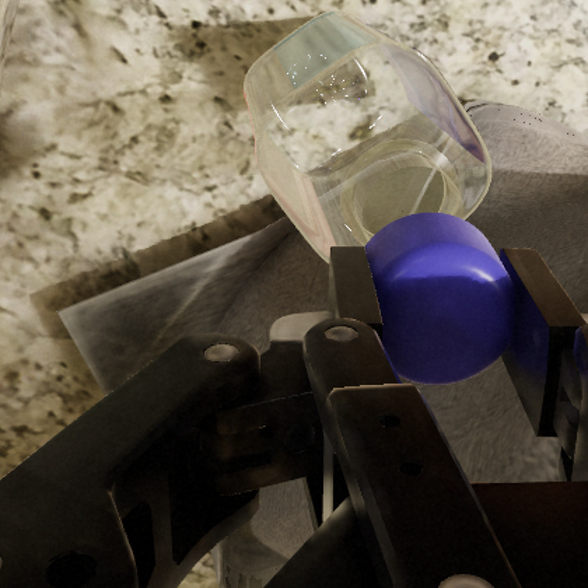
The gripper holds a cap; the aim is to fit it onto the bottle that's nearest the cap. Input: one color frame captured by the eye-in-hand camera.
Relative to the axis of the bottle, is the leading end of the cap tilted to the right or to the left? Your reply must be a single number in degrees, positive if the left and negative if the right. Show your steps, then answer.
Leading end at (425, 280)
20 mm back along its center line: (443, 324)
If it were straight, that would be at (450, 322)
The difference has a component of 6.8 px to the left
At about 5.13 px/mm, that's 6.8 / 5.13 = 1.3 mm
Its back end leans asin(1.3 / 20) = 4° that way, so its leading end points to the right
Answer: -4
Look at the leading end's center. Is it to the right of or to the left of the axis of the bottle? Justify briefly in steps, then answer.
Leading end at (425, 280), bottle at (413, 216)
Gap along the axis ≈ 26.9 mm
Pushed straight on, it lands at (399, 236)
Its miss has a component of 13.1 px to the left
Scale that way ≈ 4.02 px/mm
Offset = 13.1 / 4.02 = 3.3 mm
Answer: left
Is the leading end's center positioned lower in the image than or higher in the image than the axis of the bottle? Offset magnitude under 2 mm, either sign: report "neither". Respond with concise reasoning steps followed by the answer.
Leading end at (425, 280), bottle at (413, 216)
Gap along the axis ≈ 26.9 mm
Pushed straight on, it lands at (399, 236)
Its miss has a component of 19.4 px toward the bottom of the picture
Scale that way ≈ 3.85 px/mm
Offset = 19.4 / 3.85 = 5.0 mm
Answer: lower
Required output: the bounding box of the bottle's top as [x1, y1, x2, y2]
[361, 166, 464, 264]
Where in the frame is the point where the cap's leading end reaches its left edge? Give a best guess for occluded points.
(353, 280)
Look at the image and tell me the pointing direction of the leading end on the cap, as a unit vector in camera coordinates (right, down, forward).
[-0.03, -0.32, 0.95]
